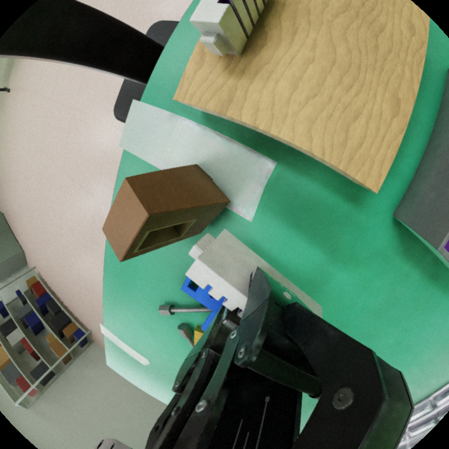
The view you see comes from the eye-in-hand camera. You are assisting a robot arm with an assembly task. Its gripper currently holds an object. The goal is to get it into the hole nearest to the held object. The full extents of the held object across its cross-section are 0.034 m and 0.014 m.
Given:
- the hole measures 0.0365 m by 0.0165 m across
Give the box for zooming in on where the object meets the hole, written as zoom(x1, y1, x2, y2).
zoom(70, 170, 260, 360)
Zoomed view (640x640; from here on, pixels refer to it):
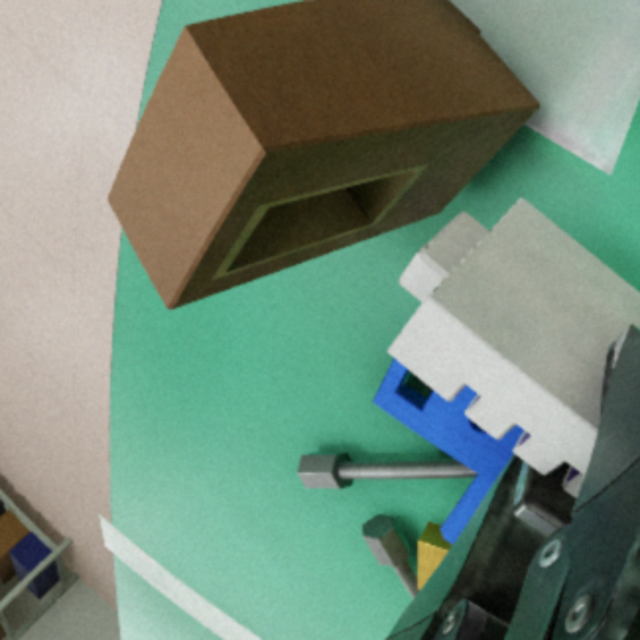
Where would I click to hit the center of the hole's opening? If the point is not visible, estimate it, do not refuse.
(328, 216)
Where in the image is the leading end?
(431, 244)
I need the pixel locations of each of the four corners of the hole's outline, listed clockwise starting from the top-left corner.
(268, 207), (418, 169), (371, 223), (226, 272)
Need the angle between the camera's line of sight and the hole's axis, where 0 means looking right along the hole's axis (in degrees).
72
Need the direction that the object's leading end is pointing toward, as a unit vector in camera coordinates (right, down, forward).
[-0.78, -0.63, 0.06]
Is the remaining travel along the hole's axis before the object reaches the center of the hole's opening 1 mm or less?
no
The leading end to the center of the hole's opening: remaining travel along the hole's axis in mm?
15.1 mm
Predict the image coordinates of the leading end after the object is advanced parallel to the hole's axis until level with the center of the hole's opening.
(375, 172)
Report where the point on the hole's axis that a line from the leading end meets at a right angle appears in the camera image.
(380, 288)
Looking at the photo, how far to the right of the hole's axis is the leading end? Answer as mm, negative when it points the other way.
10.7
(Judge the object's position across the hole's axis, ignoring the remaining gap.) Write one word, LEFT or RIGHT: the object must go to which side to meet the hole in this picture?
LEFT
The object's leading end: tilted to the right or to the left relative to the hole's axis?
left
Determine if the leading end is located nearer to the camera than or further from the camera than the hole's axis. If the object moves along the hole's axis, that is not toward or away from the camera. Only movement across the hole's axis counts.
nearer
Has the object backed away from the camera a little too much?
No
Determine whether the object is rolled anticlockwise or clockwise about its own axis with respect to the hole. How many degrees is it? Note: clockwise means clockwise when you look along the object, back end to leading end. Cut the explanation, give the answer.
5° anticlockwise
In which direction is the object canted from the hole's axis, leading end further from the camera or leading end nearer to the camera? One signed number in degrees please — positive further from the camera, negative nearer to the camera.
-4
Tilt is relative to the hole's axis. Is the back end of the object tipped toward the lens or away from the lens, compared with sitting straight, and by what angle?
Away from the lens, 4°
